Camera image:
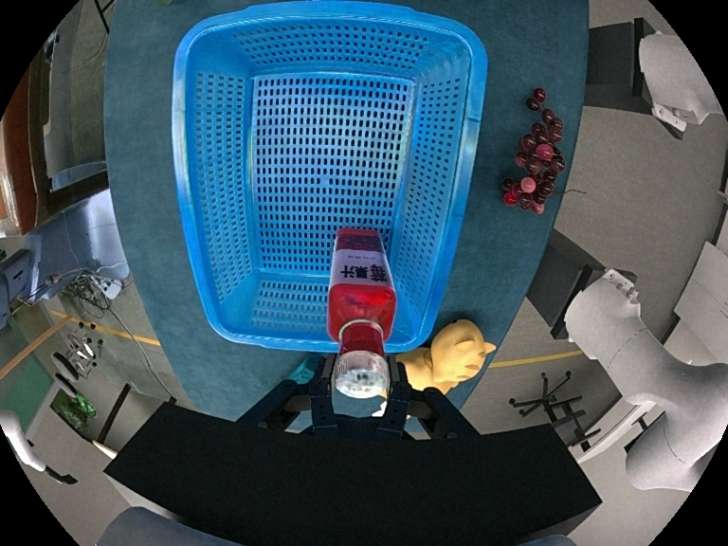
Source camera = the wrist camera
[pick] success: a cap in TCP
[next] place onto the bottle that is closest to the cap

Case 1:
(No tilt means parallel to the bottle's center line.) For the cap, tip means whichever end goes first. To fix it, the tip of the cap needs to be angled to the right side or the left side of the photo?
It needs to be angled to the left side.
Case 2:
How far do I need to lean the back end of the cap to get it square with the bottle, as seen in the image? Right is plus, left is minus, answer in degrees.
4°
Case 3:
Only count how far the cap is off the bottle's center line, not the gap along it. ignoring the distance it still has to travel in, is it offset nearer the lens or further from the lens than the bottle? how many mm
further from the lens, 13 mm
